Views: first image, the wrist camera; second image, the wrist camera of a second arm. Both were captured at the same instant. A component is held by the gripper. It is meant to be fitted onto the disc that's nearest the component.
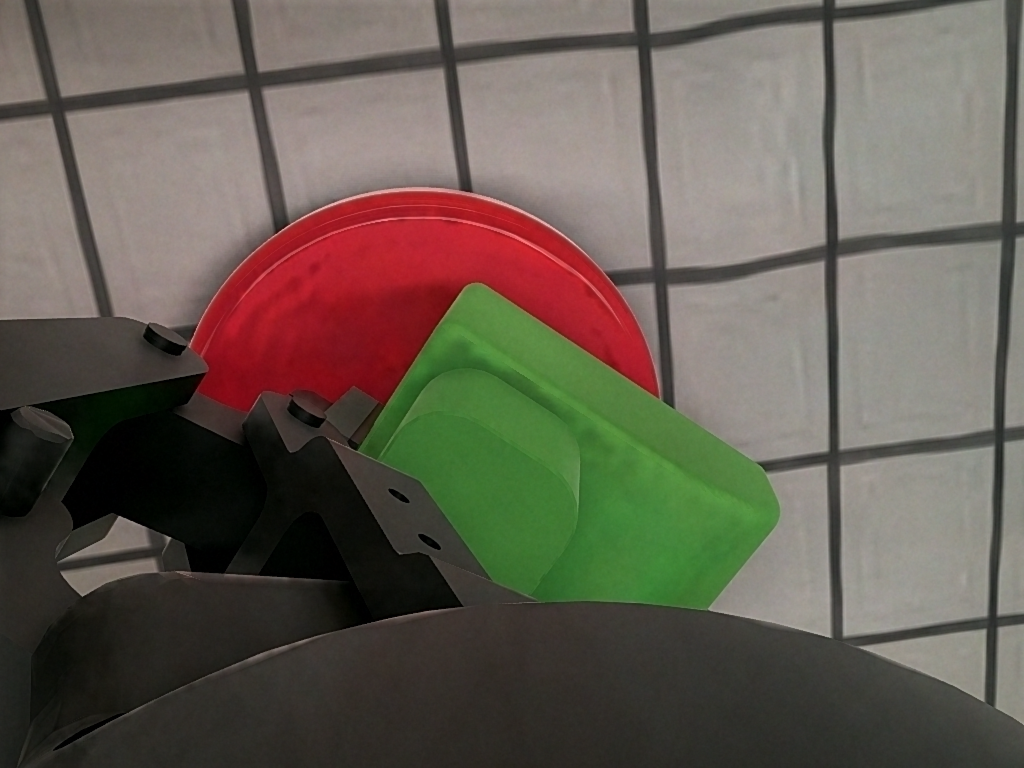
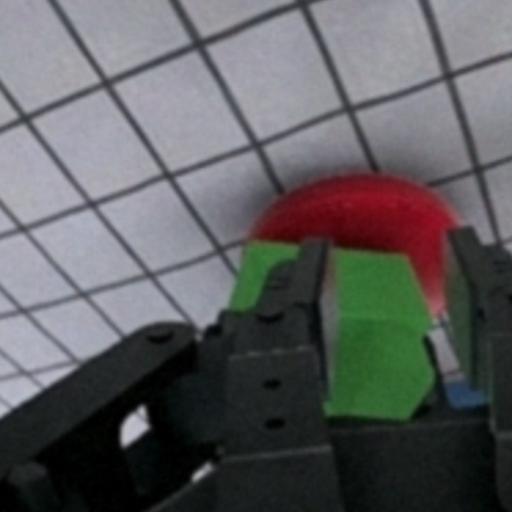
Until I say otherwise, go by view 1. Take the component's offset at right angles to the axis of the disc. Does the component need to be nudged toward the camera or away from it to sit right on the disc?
Toward it
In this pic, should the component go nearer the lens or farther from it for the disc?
Nearer
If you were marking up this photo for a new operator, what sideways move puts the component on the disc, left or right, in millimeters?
Left, 18.9 mm
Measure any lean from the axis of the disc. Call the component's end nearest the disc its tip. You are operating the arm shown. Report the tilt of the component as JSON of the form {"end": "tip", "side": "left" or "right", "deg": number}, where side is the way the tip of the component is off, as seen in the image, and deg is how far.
{"end": "tip", "side": "right", "deg": 8}
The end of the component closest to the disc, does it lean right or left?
It leans right.
